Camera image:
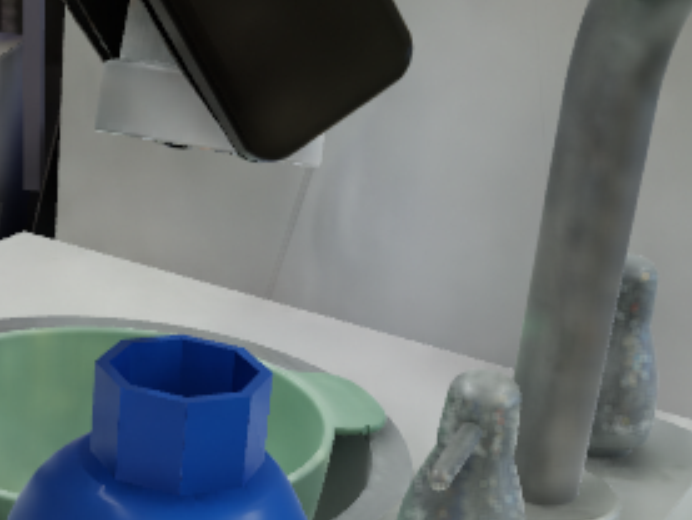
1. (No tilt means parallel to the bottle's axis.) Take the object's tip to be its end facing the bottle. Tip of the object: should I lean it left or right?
Right.
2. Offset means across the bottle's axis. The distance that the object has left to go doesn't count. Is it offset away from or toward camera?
Away
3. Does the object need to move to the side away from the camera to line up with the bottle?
No
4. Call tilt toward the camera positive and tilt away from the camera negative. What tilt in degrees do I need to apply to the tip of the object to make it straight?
-16°
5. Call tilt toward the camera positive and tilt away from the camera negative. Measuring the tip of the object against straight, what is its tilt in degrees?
+16°
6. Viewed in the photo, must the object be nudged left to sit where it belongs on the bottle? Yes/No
Yes
